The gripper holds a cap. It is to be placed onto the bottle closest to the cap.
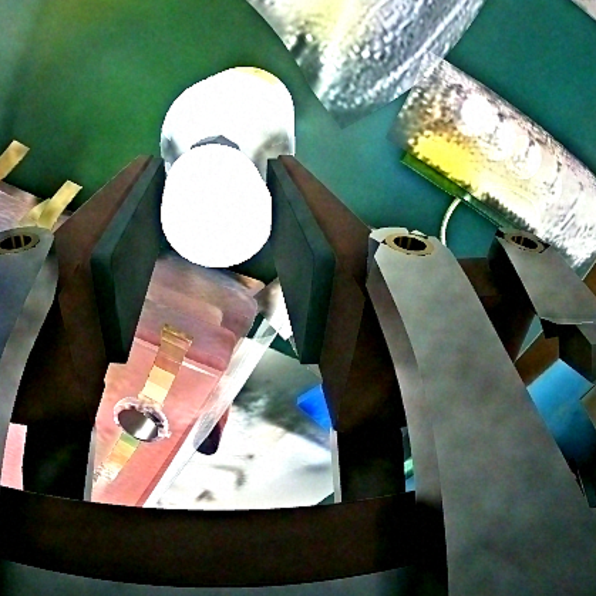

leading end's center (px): (213, 192)
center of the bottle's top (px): (209, 168)
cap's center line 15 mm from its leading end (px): (213, 211)
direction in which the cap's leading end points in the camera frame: [-0.02, -0.39, 0.92]
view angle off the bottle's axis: 20 degrees
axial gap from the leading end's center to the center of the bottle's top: 52.6 mm
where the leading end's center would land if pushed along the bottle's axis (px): (244, 155)
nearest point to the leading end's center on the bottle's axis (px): (165, 208)
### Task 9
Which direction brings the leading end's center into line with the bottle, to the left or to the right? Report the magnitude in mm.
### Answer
left, 14.9 mm
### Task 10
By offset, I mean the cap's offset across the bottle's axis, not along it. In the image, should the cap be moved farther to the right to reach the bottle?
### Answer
No
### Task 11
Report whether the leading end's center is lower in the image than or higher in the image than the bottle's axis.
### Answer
higher
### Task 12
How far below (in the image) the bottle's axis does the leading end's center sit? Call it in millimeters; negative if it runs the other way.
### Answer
-5.9
